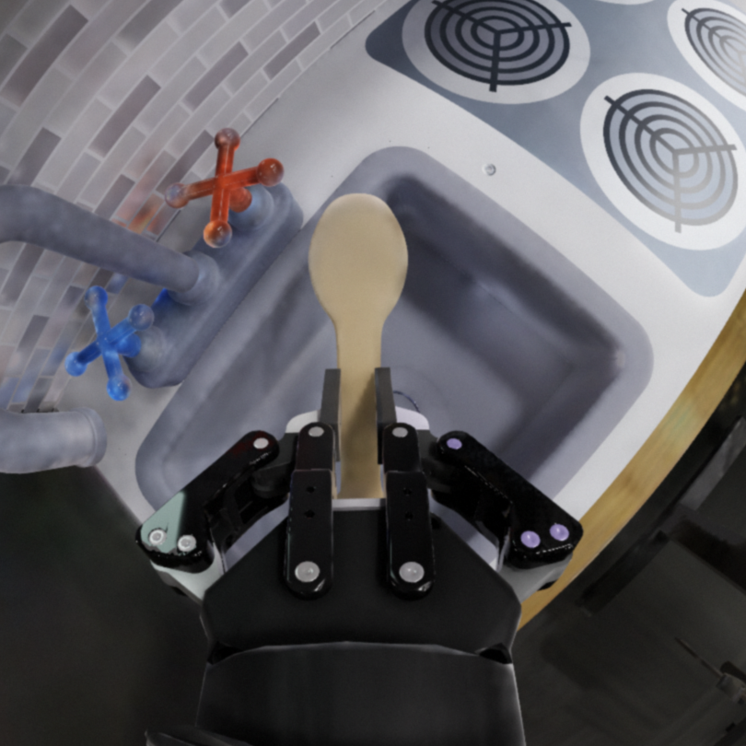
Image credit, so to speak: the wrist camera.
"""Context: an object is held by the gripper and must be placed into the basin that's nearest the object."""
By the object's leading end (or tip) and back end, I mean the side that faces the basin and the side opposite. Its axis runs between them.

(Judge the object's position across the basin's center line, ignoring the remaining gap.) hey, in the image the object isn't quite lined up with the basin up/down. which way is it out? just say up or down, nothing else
up
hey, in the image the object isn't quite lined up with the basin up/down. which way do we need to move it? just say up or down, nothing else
down
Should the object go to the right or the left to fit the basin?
It should go to the left.
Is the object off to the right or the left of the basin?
It's off to the right.
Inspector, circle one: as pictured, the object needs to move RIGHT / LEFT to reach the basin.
Left
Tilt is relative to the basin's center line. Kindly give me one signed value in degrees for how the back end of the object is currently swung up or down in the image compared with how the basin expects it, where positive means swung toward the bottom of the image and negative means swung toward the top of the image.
+9°
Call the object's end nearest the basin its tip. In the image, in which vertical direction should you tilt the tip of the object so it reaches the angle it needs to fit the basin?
Down
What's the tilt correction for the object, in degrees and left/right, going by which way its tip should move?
11° right
